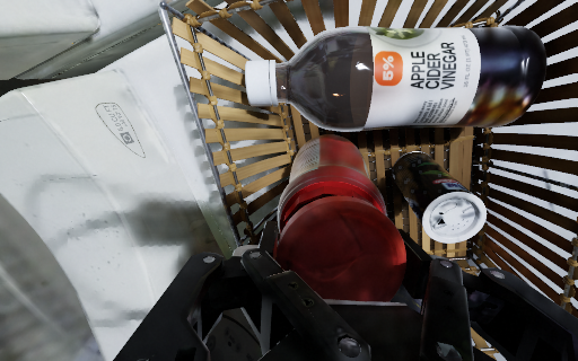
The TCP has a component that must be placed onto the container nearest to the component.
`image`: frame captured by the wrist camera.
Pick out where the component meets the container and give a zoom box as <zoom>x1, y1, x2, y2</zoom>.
<zoom>190, 120, 430, 360</zoom>
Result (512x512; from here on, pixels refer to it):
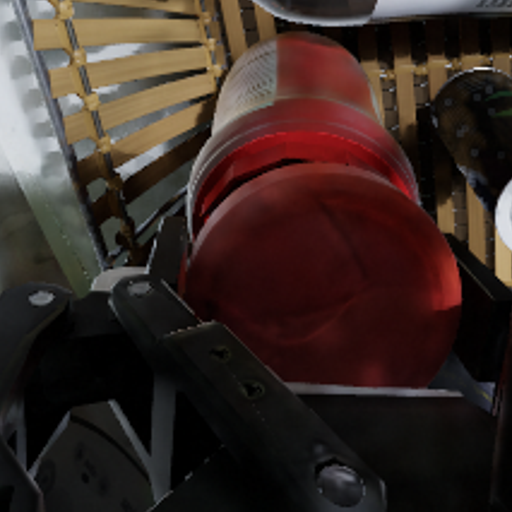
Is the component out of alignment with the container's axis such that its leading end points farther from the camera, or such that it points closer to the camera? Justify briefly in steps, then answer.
Leading end at [315, 286]
10 mm back along its center line: [322, 305]
If it were straight, that would be at [317, 314]
The difference has a component of 7.6 px closer to the camera
At about 3.35 px/mm, that's 7.6 / 3.35 = 2.3 mm
Its back end leans asin(2.3 / 10) = 13° that way, so its leading end points farther from the camera
Answer: Farther
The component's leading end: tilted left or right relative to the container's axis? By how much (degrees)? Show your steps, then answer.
Leading end at [315, 286]
10 mm back along its center line: [322, 305]
If it were straight, that would be at [317, 314]
The difference has a component of 5.9 px right
At about 4.29 px/mm, that's 5.9 / 4.29 = 1.4 mm
Its back end leans asin(1.4 / 10) = 8° that way, so its leading end points left
Answer: 8 deg left
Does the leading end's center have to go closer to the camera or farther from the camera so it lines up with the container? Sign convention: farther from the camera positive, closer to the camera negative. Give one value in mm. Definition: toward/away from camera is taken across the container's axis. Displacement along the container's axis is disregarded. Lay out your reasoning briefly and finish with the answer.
Leading end at [315, 286], container at [301, 254]
Gap along the axis ≈ 11.0 mm
Pushed straight on, it lands at [313, 260]
Its miss has a component of 6.1 px farther from the camera
Scale that way ≈ 3.06 px/mm
Offset = 6.1 / 3.06 = 2.0 mm
Answer: -2.0
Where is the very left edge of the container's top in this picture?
[196, 256]
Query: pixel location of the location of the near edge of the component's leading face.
[304, 162]
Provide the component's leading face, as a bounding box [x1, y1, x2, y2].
[186, 161, 443, 403]
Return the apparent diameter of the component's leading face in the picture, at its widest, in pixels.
258
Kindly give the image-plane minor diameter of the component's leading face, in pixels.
239
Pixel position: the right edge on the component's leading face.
[444, 277]
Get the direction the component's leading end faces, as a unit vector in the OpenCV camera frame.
[0.01, -0.17, 0.99]
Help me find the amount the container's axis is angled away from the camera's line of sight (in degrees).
36
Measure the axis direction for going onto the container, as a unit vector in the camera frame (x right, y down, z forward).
[0.12, -0.40, 0.91]
